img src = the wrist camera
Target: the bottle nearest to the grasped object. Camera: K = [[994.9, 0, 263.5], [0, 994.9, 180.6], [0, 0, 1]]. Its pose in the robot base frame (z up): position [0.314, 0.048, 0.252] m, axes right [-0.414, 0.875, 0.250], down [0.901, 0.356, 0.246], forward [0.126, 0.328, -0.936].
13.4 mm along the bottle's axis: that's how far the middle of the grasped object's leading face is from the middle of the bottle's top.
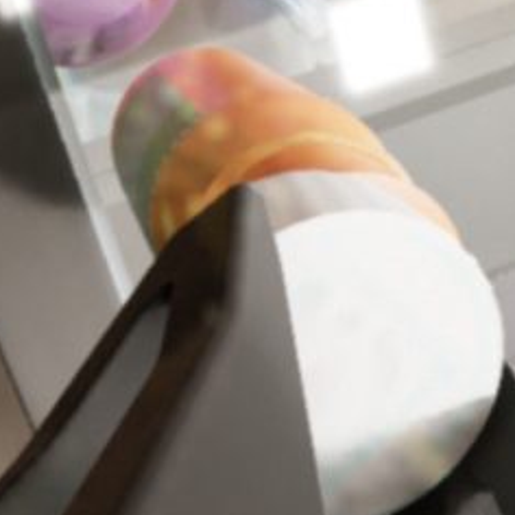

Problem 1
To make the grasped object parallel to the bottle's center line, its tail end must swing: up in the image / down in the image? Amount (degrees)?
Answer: 0°
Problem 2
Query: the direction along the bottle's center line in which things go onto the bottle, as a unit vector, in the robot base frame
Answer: [0.00, 0.00, -1.00]
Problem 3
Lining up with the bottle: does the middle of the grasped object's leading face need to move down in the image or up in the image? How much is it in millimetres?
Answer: down, 3.2 mm
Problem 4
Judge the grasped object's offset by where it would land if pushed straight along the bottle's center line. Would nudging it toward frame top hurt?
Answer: Yes
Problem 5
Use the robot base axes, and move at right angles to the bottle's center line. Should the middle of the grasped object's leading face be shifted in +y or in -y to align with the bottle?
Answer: +y
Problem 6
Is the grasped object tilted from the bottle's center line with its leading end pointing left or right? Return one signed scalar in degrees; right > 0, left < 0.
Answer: -1
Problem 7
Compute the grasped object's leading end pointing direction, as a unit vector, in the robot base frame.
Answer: [0.00, -0.01, -1.00]
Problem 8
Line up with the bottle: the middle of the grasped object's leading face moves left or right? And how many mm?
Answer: right, 12.1 mm
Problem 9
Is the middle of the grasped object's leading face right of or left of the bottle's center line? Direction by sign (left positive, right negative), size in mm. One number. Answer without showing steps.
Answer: 12.1
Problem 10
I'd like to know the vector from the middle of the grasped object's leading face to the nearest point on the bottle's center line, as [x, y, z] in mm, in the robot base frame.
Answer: [-2.3, 12.3, 0.0]
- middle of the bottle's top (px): x=349, y=295
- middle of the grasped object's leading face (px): x=298, y=316
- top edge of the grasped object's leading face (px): x=299, y=167
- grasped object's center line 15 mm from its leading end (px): x=334, y=362
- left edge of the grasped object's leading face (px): x=145, y=332
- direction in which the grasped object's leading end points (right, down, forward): [-0.26, -0.25, 0.93]
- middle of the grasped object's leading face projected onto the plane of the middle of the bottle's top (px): x=273, y=282
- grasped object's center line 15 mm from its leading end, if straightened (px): x=333, y=362
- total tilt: 1°
